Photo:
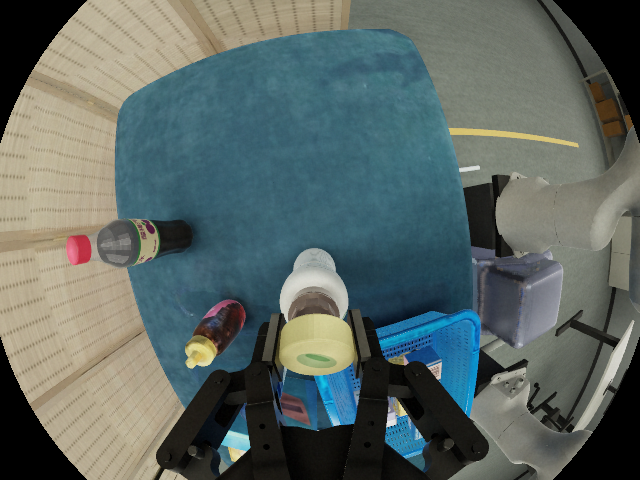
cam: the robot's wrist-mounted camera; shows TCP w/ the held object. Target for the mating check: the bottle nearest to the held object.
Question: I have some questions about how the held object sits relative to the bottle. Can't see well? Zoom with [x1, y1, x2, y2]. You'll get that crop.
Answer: [240, 230, 380, 370]
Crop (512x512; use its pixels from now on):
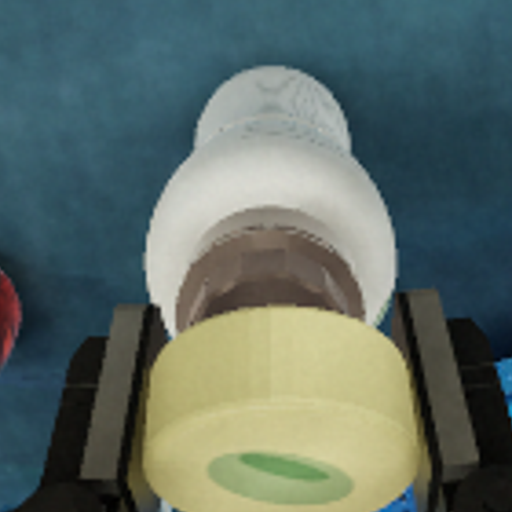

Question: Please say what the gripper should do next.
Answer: Tilt the held object's rear end 27.3° nearer to the camera, pivoting on its leading end. Move the held object 1.6 mm to the left and 11.9 mm further from the camera. Then push it straight on.

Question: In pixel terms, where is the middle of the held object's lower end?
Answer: (279, 381)

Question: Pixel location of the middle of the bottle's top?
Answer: (270, 349)

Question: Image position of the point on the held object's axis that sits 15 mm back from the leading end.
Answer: (281, 462)

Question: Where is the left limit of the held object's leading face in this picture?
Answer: (151, 380)

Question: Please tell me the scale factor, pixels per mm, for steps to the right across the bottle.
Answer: 5.0

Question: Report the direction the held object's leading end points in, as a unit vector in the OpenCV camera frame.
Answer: [-0.03, -0.53, 0.85]

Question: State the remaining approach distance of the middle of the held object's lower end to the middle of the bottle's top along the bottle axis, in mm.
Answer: 36.5 mm

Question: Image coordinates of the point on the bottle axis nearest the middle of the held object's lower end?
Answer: (269, 443)
